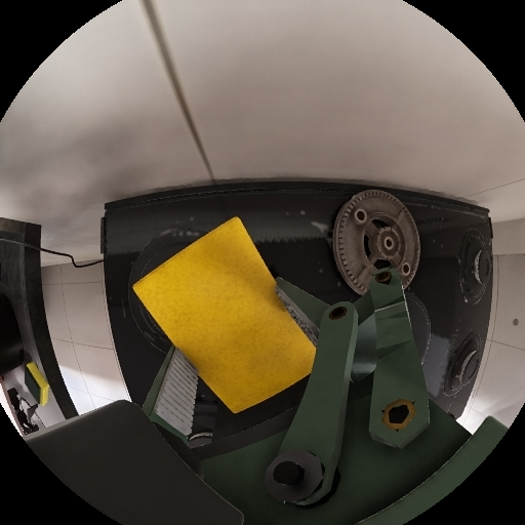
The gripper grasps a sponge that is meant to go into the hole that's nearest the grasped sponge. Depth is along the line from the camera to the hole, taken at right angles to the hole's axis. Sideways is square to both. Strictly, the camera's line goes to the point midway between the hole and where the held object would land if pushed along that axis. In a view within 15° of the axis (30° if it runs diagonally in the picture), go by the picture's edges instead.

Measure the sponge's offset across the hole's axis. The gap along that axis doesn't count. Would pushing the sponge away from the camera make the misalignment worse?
Yes

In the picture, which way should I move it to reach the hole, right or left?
left

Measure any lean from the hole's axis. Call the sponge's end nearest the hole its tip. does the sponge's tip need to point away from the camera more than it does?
no

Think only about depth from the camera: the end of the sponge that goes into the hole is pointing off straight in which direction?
Away from the camera
